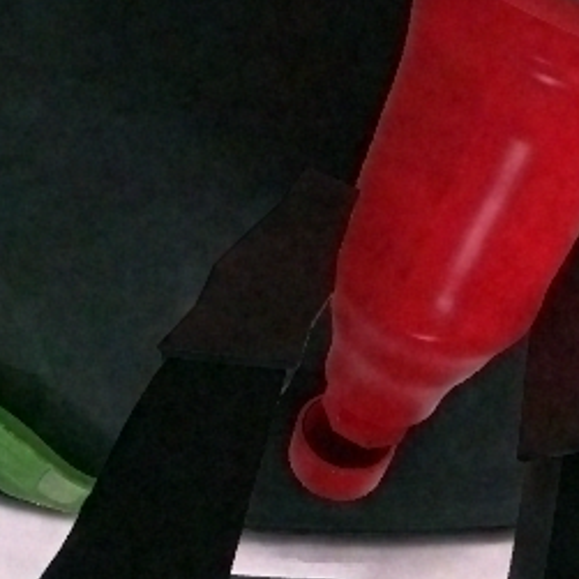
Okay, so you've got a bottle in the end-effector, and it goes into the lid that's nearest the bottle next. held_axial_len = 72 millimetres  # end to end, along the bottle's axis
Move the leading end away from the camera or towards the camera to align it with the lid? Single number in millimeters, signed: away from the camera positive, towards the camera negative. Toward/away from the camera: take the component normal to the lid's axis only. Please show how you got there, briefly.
Leading end at [367, 410], lid at [347, 430]
Gap along the axis ≈ 17.8 mm
Pushed straight in, it lands at [345, 463]
Its miss has a component of 31.8 px towards the camera
Scale that way ≈ 4.12 px/mm
Offset = 31.8 / 4.12 = 7.7 mm
So: +7.7

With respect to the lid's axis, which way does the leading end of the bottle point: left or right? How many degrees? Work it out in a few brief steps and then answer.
Leading end at [367, 410]
50 mm back along its center line: [485, 167]
If it were straight, that would be at [467, 159]
The difference has a component of 19.6 px right
At about 8.3 px/mm, that's 19.6 / 8.3 = 2.4 mm
Its back end leans asin(2.4 / 50) = 3° that way, so its leading end points left
So: left, 3°
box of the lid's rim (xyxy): [304, 395, 389, 467]
